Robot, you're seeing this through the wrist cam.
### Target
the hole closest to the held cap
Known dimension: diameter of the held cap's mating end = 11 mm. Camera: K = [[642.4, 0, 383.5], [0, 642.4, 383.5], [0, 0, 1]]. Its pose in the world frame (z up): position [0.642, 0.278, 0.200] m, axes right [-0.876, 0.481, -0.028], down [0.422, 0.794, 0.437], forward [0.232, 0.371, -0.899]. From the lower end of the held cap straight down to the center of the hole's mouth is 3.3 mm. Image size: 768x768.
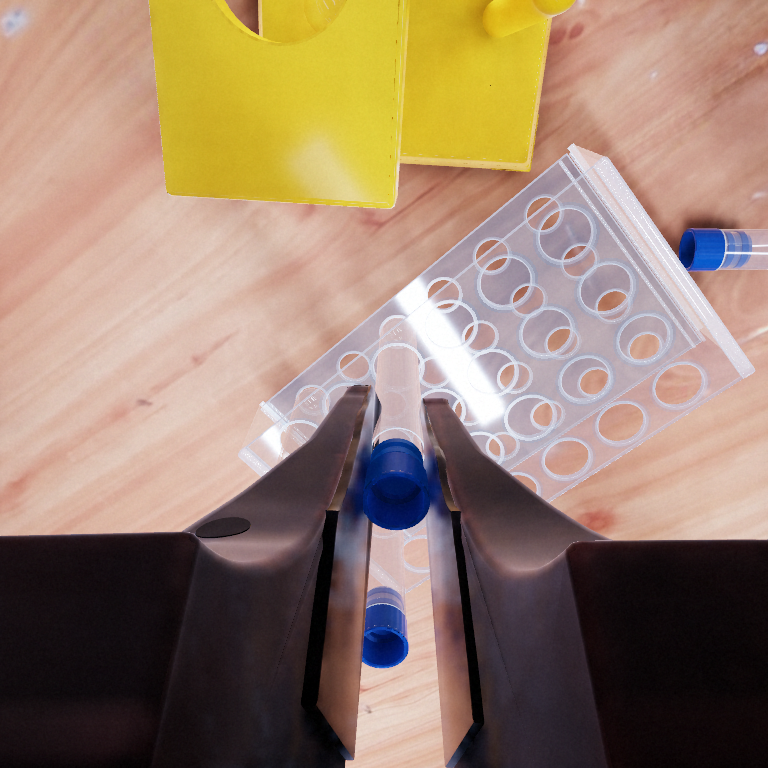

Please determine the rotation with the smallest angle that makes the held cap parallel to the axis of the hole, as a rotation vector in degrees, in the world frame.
[-3, 1, 0]
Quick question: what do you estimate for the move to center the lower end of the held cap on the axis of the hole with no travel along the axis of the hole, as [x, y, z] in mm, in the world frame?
[0.2, 0.6, 0.0]
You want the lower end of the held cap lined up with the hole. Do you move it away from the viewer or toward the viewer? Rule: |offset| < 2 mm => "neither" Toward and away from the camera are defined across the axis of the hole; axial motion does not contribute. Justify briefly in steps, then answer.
Leading end at [396, 457], hole at [397, 451]
Gap along the axis ≈ 3.3 mm
Pushed straight in, it lands at [396, 449]
Its miss has a component of 2.4 px toward the viewer
Scale that way ≈ 3.96 px/mm
Offset = 2.4 / 3.96 = 0.6 mm
So: neither
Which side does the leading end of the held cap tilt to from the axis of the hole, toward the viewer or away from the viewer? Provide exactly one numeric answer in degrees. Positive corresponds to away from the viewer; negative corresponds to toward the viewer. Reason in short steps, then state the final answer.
Leading end at [396, 457]
10 mm back along its center line: [396, 483]
If it were straight, that would be at [396, 485]
The difference has a component of 2.1 px toward the viewer
At about 4.22 px/mm, that's 2.1 / 4.22 = 0.5 mm
Its rear end leans asin(0.5 / 10) = 3° that way, so its leading end points away from the viewer
So: 3
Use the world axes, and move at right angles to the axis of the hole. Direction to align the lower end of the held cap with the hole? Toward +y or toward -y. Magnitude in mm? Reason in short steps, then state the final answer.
Move to the right ≈ 0.1 mm, along [-0.87, 0.49, 0.00]
Move away from the viewer ≈ 0.6 mm, along [0.49, 0.87, 0.00]
y: 0.1 × 0.49 + 0.6 × 0.87 = 0.6 mm
So: +y, 0.6 mm
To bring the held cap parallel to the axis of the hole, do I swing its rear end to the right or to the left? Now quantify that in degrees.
0°
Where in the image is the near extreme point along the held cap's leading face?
[397, 434]
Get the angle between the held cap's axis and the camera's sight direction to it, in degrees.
30°
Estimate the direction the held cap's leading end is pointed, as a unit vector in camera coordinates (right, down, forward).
[0.03, -0.39, 0.92]
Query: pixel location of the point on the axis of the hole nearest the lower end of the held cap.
[397, 460]
